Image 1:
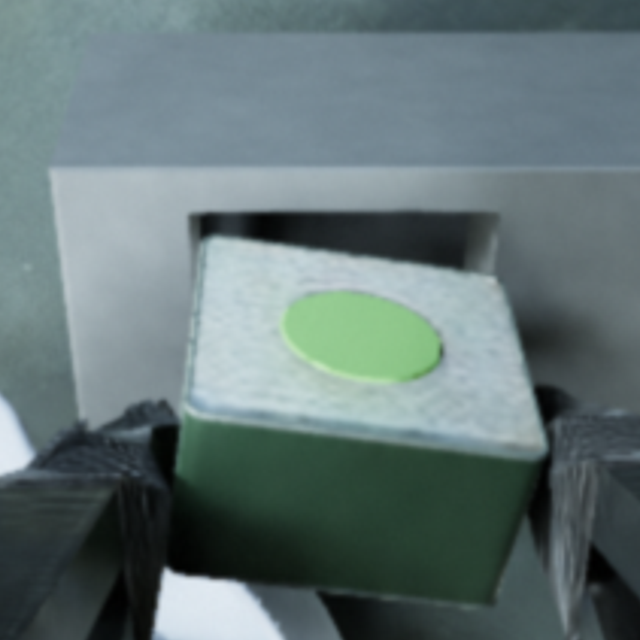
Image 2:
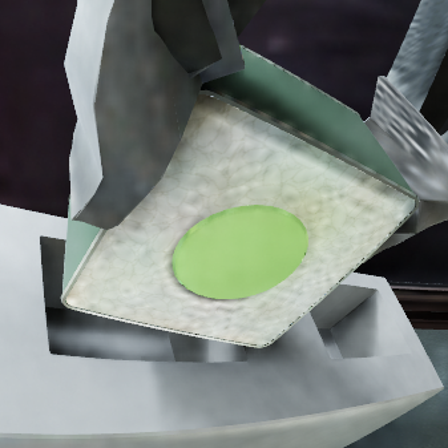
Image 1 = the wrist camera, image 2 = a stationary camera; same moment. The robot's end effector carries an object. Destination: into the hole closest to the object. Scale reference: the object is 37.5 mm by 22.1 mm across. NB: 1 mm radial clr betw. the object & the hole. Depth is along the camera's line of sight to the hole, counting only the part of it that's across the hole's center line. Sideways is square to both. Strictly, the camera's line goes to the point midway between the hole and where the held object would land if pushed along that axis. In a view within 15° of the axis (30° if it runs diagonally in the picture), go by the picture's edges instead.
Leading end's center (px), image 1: (338, 328)
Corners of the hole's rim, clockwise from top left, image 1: (188, 211), (500, 210), (481, 368), (196, 370)
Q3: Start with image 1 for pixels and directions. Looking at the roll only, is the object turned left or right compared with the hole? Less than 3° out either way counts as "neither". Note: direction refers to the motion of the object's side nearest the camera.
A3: Right
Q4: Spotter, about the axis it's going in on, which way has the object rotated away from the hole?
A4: Clockwise
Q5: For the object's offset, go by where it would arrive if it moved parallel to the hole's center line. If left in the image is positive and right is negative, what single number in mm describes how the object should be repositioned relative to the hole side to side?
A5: -1 mm
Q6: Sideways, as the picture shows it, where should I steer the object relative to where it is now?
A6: Further right
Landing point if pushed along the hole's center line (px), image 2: (144, 304)
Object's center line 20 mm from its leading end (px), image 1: (344, 418)
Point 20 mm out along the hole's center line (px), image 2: (206, 233)
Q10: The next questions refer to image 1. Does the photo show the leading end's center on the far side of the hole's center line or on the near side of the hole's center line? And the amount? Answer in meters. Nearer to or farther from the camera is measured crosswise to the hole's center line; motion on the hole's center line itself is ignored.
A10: 0.000 m
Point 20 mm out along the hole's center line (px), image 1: (349, 378)
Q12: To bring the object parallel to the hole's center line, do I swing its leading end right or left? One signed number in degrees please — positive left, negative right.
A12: +1
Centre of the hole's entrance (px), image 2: (147, 302)
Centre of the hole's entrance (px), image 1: (341, 293)
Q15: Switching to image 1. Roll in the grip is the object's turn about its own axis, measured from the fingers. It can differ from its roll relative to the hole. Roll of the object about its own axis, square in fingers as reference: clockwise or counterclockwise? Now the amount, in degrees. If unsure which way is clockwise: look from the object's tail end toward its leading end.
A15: 9° clockwise
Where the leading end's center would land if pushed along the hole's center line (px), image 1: (336, 296)
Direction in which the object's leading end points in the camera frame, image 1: [0.00, -0.61, 0.79]
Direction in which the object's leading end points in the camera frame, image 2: [-0.51, 0.68, 0.53]
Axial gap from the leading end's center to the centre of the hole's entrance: 0.008 m
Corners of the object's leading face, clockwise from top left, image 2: (65, 203), (240, 258), (264, 349), (57, 306)
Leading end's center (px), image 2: (165, 279)
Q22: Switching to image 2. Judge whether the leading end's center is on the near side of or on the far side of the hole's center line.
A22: Near side
